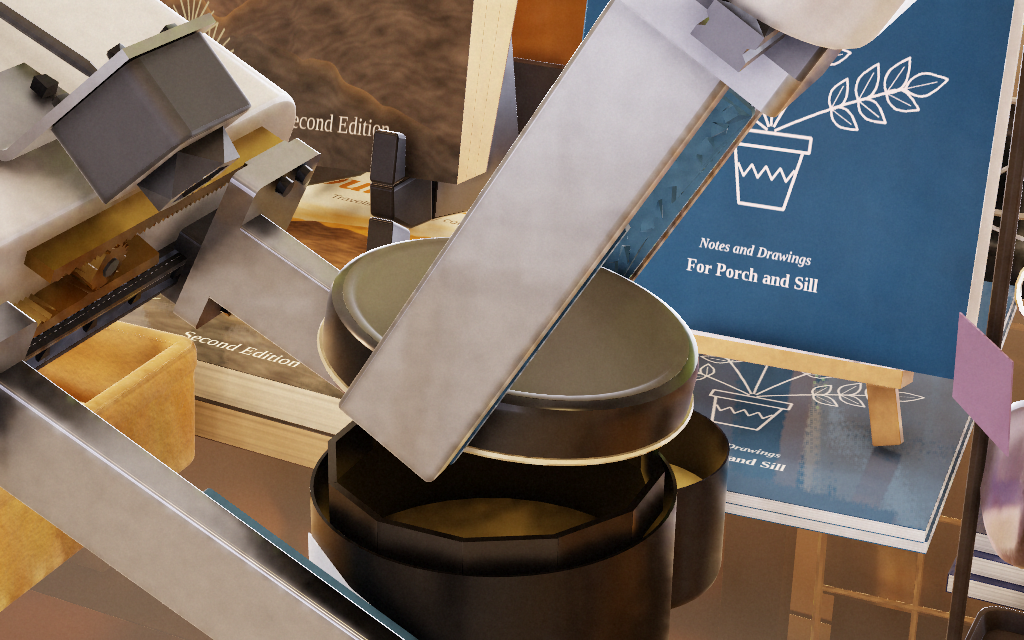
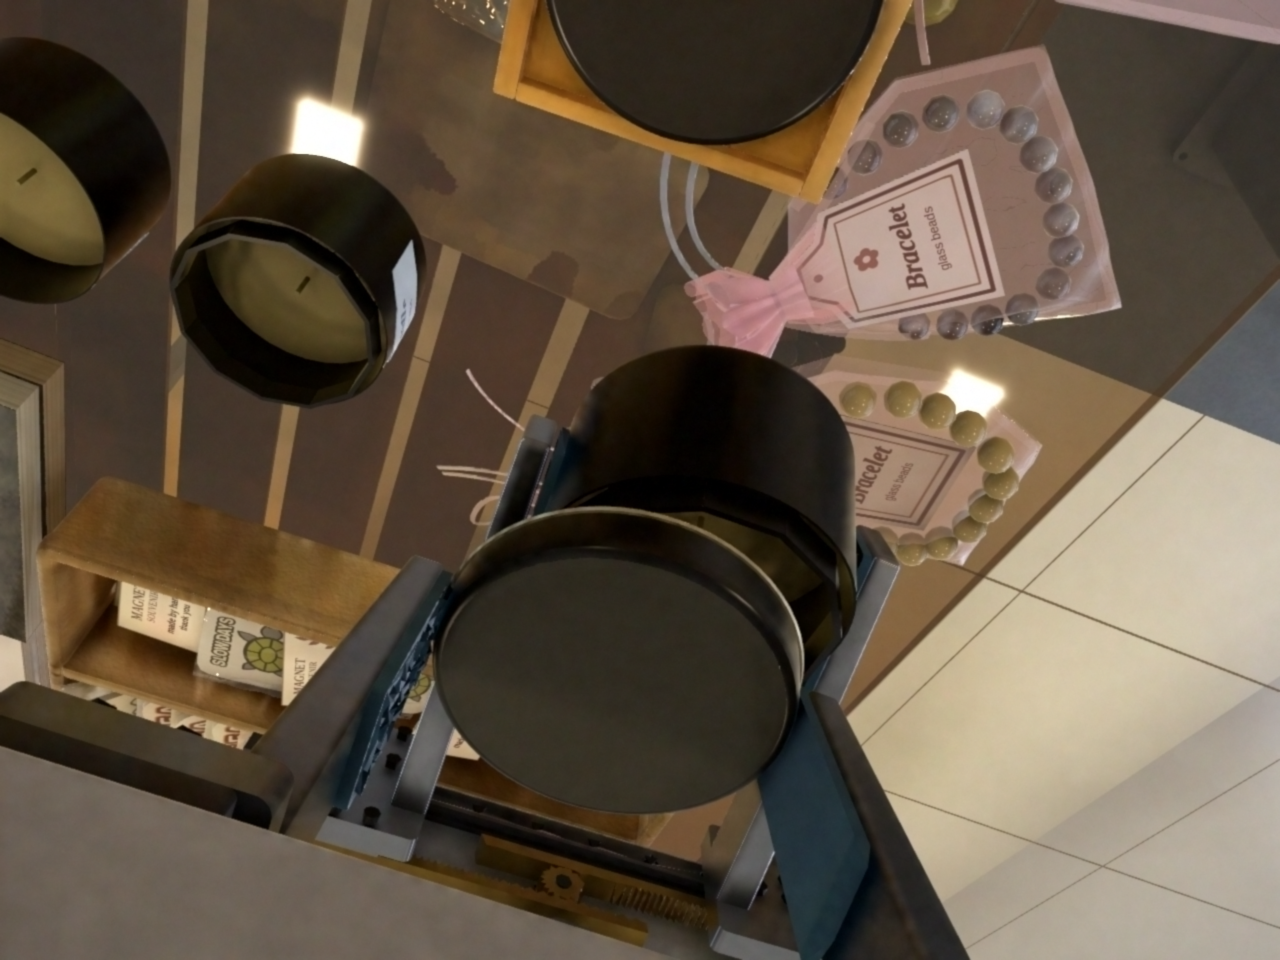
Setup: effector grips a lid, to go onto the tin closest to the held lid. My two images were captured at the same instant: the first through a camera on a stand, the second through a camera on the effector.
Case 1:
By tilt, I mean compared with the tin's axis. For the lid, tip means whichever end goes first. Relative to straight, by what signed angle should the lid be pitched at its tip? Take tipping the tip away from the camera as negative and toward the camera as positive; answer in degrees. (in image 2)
+9.6°
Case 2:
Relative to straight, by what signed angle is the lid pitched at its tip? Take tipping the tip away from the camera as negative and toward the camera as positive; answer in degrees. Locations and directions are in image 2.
-9.6°
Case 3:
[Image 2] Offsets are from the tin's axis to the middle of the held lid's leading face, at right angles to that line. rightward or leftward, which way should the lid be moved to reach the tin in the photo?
rightward
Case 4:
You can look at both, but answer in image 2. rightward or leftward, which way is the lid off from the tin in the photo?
leftward
